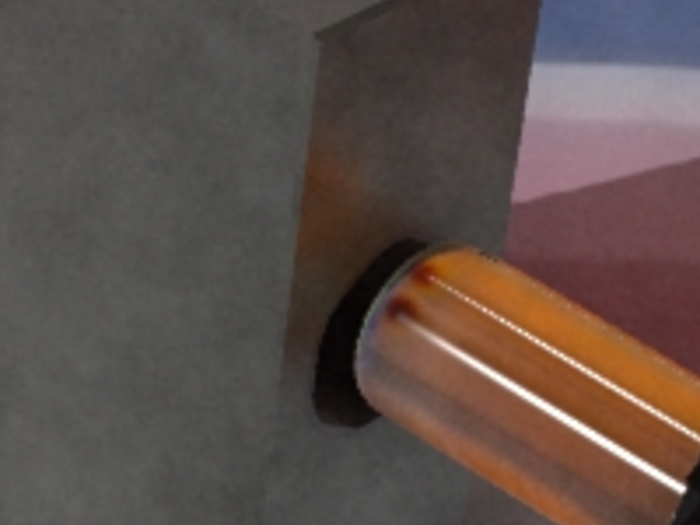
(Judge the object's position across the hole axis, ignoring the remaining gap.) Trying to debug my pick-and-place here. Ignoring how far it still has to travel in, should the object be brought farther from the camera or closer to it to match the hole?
Farther

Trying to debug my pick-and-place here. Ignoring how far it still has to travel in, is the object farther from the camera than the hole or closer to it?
Closer

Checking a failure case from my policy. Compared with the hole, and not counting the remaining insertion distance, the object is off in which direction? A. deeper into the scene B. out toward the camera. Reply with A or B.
B

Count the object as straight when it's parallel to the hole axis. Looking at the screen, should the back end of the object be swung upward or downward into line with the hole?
upward

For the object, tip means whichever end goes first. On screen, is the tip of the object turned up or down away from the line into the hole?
up

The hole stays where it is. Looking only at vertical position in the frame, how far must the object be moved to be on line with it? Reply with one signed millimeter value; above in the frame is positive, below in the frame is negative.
-2 mm

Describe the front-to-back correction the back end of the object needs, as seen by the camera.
Leaning toward the camera

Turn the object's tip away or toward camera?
away

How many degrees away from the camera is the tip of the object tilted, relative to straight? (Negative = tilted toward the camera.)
-4°
